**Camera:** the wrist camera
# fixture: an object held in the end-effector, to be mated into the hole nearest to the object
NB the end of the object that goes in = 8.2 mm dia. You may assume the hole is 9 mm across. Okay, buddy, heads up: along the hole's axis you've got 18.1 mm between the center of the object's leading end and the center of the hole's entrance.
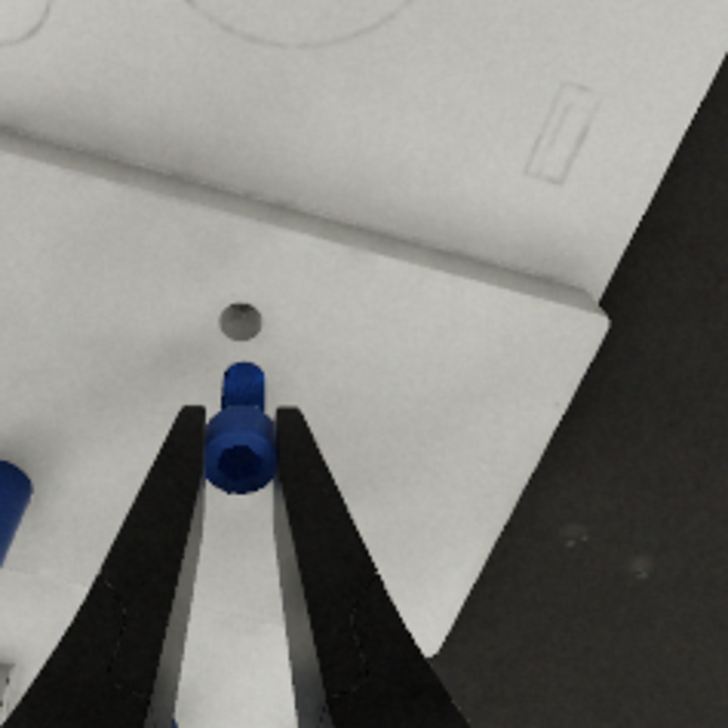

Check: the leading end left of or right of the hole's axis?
right
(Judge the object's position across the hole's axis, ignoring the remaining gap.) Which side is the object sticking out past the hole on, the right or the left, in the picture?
right
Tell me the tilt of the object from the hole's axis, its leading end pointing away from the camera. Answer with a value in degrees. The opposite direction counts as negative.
2
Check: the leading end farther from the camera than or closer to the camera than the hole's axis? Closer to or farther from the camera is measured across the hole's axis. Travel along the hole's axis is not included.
farther
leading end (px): (244, 378)
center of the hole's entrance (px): (240, 322)
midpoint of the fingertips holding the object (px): (233, 421)
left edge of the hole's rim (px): (219, 320)
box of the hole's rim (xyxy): [219, 303, 262, 341]
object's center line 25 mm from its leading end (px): (240, 451)
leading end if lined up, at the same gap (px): (236, 366)
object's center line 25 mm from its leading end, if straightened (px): (238, 455)
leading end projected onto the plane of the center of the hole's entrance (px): (247, 333)
